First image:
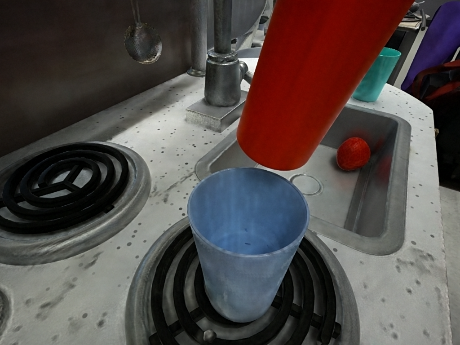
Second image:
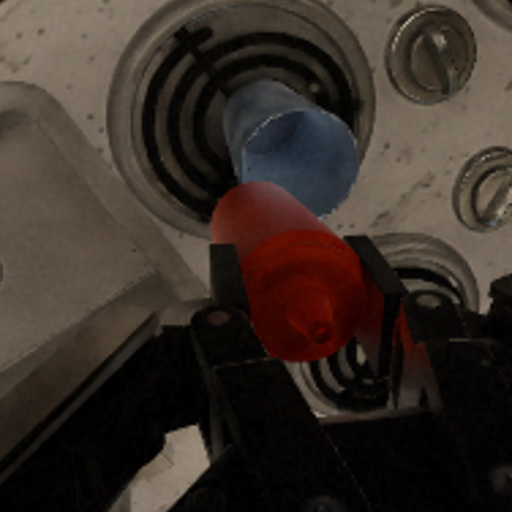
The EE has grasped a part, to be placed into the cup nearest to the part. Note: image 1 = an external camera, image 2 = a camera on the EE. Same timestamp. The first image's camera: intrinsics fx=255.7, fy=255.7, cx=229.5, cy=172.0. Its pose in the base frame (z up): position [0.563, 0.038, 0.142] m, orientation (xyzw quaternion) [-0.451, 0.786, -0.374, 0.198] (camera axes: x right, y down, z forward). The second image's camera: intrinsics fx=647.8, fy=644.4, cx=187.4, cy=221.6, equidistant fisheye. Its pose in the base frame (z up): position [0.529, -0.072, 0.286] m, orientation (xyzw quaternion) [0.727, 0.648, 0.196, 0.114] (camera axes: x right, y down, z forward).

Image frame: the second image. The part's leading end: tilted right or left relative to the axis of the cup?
right
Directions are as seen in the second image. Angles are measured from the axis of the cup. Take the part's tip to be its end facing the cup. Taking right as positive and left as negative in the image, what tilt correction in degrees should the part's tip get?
-6°
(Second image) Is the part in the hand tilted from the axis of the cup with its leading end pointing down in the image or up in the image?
down
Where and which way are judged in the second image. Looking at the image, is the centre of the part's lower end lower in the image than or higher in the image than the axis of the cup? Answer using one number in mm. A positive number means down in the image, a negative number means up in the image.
16
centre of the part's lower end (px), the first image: x=272, y=143
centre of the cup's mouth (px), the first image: x=247, y=204
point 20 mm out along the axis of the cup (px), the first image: x=251, y=164
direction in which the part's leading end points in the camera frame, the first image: [-0.22, 0.64, 0.74]
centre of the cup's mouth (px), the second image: x=300, y=169
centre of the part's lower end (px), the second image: x=256, y=225
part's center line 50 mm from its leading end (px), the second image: x=279, y=262
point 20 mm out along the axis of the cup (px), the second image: x=317, y=188
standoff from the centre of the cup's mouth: 14 mm
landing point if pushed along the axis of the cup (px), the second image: x=247, y=209
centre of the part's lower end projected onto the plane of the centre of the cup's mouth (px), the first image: x=268, y=168
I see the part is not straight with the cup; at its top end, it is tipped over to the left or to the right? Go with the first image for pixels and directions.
It is tipped to the right.
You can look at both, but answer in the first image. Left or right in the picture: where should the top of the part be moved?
Left
